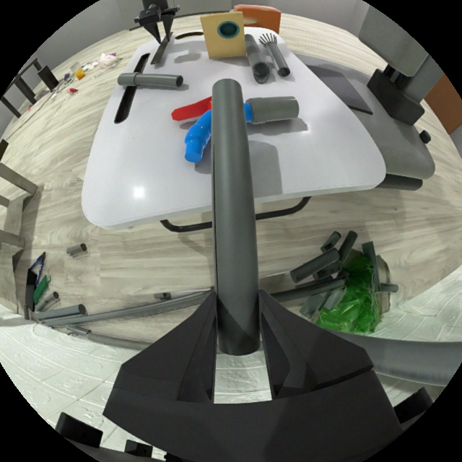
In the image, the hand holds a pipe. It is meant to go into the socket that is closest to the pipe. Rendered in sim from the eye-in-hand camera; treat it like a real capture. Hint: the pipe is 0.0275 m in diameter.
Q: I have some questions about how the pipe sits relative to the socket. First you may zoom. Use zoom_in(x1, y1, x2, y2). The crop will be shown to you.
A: zoom_in(110, 0, 340, 230)
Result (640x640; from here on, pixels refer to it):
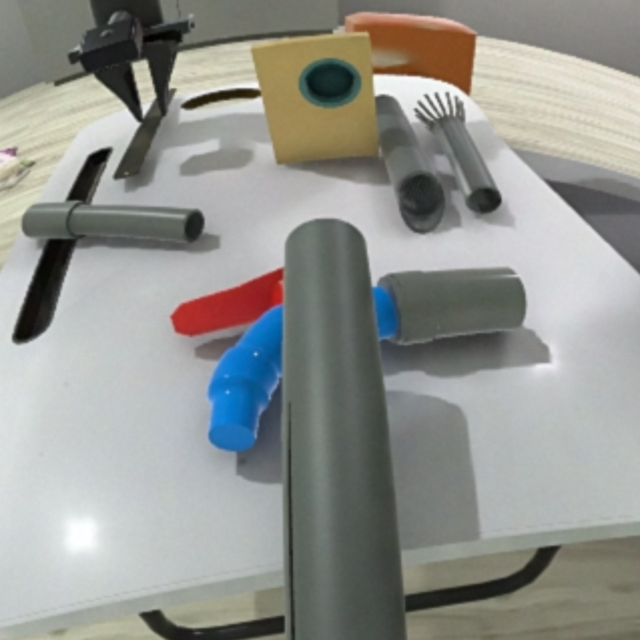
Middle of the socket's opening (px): (330, 83)
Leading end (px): (325, 248)
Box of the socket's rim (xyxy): [304, 63, 355, 103]
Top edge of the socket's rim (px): (329, 62)
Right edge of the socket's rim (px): (355, 83)
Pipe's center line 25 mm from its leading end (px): (328, 293)
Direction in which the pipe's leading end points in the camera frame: [-0.04, -0.99, 0.15]
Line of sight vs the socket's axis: 13°
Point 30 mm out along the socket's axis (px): (330, 93)
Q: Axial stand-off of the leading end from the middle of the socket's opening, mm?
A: Can't tell exactly from nearly end-on: probably 196 to 236 mm. A side view would settle it.
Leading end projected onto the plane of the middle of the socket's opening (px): (323, 95)
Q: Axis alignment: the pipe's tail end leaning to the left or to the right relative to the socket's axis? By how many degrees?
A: 1° right
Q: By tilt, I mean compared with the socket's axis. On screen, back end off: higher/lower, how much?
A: Lower, 5°
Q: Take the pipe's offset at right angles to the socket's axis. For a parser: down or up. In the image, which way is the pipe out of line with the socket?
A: down
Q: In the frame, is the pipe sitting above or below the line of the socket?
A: Below
